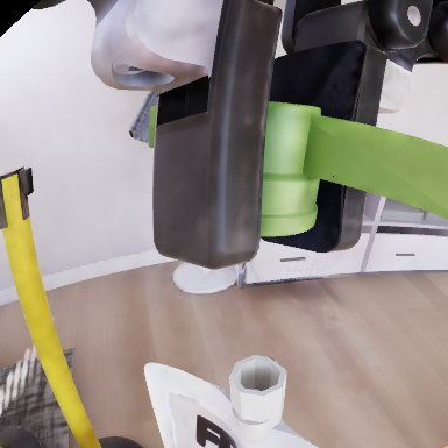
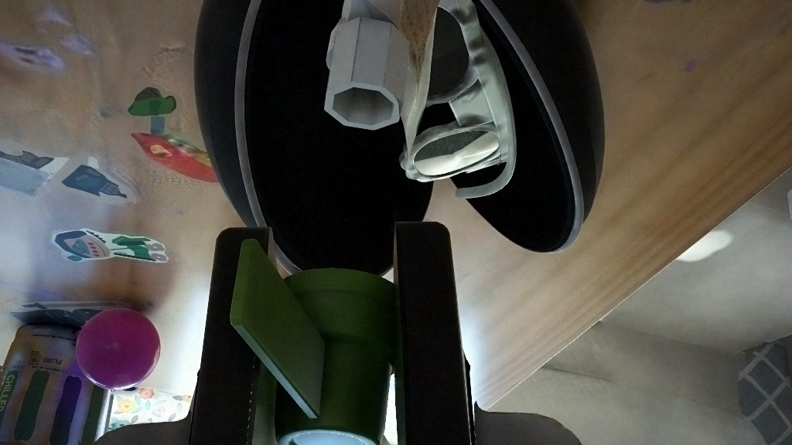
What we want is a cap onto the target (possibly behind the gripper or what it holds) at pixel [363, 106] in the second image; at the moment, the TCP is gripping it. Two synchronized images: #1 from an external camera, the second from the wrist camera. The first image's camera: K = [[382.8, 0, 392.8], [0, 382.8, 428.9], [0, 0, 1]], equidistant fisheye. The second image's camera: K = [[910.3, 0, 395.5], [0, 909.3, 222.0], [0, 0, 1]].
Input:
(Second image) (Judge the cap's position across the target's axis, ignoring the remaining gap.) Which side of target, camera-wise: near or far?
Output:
Near.
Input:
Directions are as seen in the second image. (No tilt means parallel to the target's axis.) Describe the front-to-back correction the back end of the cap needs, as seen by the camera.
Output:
Leaning away from the camera
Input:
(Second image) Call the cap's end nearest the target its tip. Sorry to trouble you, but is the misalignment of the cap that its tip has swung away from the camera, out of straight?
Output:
Yes
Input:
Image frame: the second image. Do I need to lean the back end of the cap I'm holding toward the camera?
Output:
No.
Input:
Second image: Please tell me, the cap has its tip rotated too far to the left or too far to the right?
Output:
Too far to the left.
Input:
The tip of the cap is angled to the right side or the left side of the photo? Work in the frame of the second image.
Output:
It is angled to the left side.
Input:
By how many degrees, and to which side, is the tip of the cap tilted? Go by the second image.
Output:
2° to the left
